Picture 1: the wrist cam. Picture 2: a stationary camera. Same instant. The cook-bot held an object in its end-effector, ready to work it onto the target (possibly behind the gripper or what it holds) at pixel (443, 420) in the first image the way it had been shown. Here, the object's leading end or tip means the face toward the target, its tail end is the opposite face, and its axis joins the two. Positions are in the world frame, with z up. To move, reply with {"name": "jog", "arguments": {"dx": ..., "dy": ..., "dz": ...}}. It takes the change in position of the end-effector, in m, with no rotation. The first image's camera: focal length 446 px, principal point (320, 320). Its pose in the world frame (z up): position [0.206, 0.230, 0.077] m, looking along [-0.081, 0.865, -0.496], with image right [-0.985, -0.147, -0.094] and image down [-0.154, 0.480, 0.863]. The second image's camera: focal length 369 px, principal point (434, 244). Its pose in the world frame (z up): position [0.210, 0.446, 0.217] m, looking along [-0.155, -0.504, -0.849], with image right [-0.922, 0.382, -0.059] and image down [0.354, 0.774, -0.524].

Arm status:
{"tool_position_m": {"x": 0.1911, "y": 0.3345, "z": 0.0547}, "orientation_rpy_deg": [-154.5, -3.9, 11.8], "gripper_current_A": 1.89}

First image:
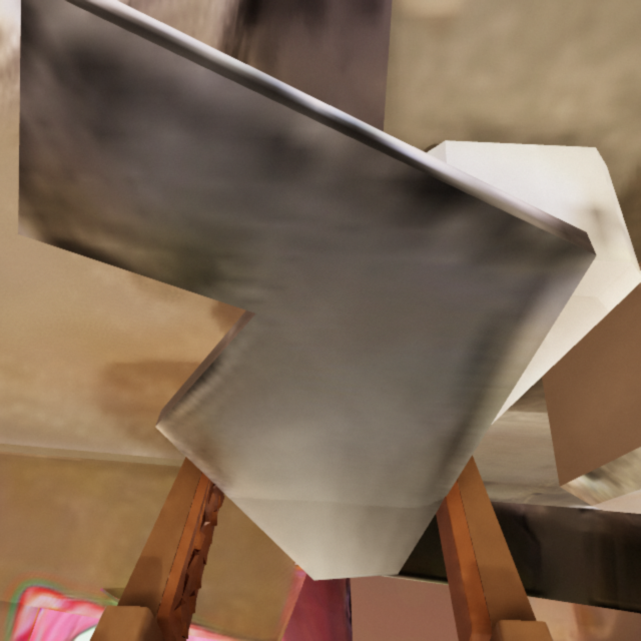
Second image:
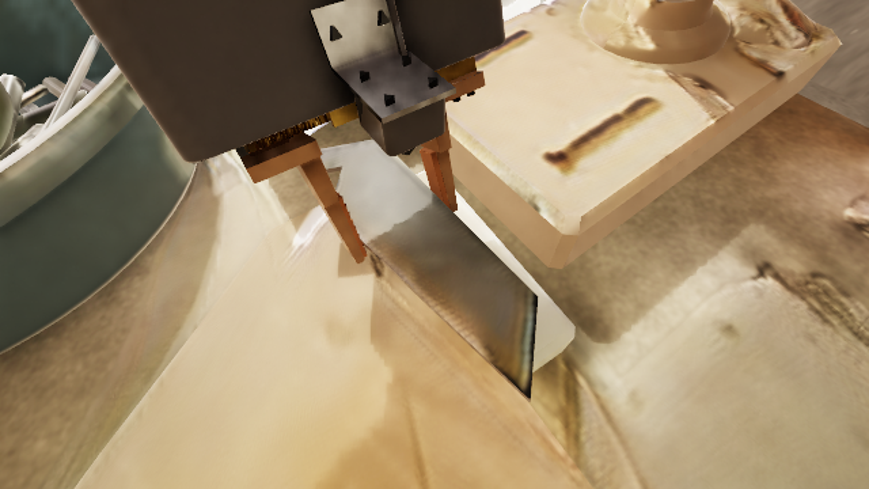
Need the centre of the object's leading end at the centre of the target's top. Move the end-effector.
{"name": "jog", "arguments": {"dx": -0.0351, "dy": 0.0091, "dz": -0.0254}}
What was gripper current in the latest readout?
1.89 A
